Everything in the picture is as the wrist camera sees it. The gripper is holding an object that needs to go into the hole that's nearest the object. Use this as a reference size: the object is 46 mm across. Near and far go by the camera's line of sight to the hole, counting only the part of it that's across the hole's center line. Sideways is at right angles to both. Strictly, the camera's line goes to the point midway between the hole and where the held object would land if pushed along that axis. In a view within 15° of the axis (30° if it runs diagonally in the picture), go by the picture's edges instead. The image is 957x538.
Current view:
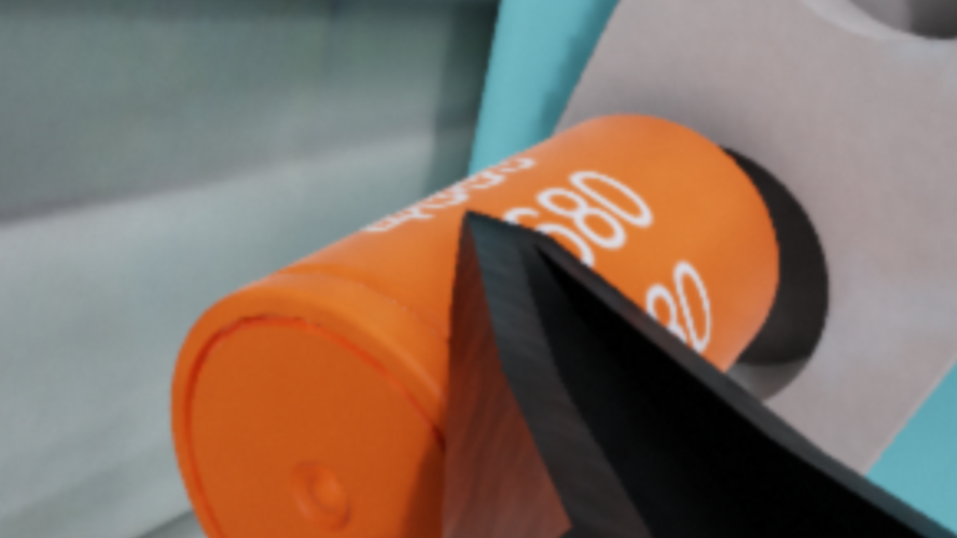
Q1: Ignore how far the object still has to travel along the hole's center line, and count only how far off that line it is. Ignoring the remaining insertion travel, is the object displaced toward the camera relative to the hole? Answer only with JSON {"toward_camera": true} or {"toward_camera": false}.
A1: {"toward_camera": false}
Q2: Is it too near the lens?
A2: No
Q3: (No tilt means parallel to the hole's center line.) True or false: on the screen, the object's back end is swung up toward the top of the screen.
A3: False
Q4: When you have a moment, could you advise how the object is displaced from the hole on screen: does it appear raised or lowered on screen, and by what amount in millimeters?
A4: Raised, 8 mm
